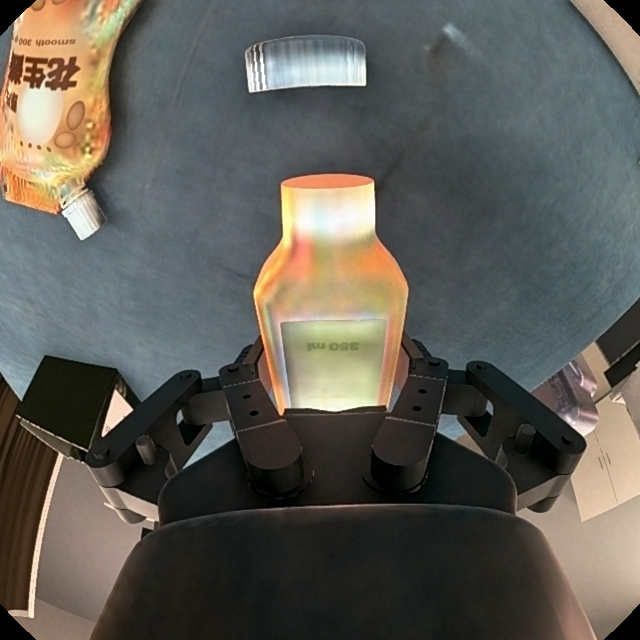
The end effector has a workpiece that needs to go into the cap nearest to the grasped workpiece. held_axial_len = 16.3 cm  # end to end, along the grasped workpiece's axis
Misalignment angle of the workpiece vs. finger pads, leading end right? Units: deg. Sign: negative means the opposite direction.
0.3
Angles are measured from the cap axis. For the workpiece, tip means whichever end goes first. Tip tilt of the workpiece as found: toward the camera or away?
As found, the tip is tilted 8.7° away from the camera.
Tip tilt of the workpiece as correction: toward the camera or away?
As correction, the tip should be tilted 8.7° toward the camera.
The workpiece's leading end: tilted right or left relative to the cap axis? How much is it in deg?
right, 0.2°
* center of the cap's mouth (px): [307, 86]
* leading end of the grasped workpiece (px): [327, 180]
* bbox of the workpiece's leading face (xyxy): [281, 174, 373, 188]
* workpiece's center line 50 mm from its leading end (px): [331, 297]
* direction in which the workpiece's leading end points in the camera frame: [-0.04, -0.81, -0.59]
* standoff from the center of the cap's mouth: 34.7 mm
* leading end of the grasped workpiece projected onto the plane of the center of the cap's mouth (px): [323, 85]
